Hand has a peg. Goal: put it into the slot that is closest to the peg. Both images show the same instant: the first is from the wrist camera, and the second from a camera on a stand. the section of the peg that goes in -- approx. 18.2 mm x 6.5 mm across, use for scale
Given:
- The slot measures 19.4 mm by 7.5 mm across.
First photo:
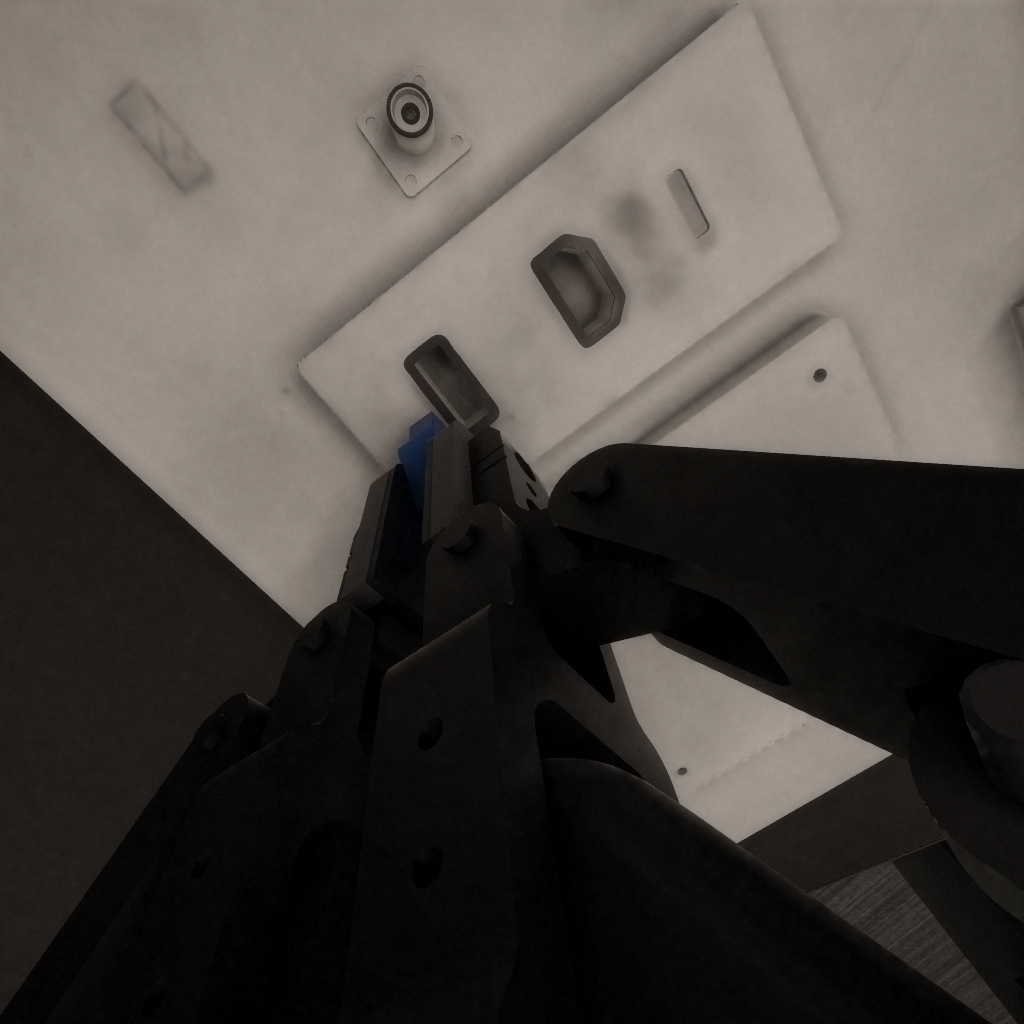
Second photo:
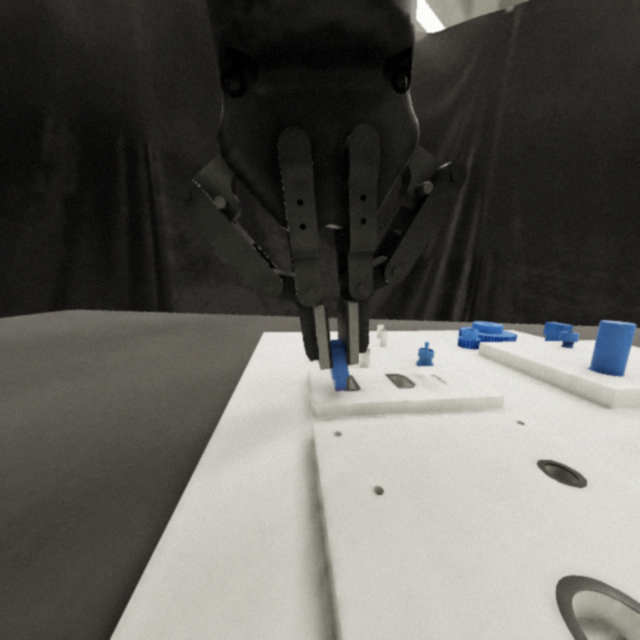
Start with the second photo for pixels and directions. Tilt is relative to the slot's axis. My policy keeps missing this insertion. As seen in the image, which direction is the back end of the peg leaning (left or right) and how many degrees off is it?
Left, 4 degrees
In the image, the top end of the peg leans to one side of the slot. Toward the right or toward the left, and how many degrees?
Toward the left, 4°
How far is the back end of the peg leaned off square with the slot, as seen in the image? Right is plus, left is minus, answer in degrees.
-4°
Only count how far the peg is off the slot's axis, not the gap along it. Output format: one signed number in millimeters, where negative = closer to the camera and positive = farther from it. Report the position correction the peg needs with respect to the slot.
10
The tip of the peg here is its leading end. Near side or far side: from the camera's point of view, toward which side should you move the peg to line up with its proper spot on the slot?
Far side
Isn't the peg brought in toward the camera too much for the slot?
Yes
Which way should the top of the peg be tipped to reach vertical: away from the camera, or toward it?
away
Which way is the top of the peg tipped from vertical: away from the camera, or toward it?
toward
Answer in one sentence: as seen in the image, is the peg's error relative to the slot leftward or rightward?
Its error is leftward.
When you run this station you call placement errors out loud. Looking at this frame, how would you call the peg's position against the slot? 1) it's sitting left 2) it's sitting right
1
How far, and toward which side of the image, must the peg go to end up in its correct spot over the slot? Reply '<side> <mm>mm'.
right 7mm
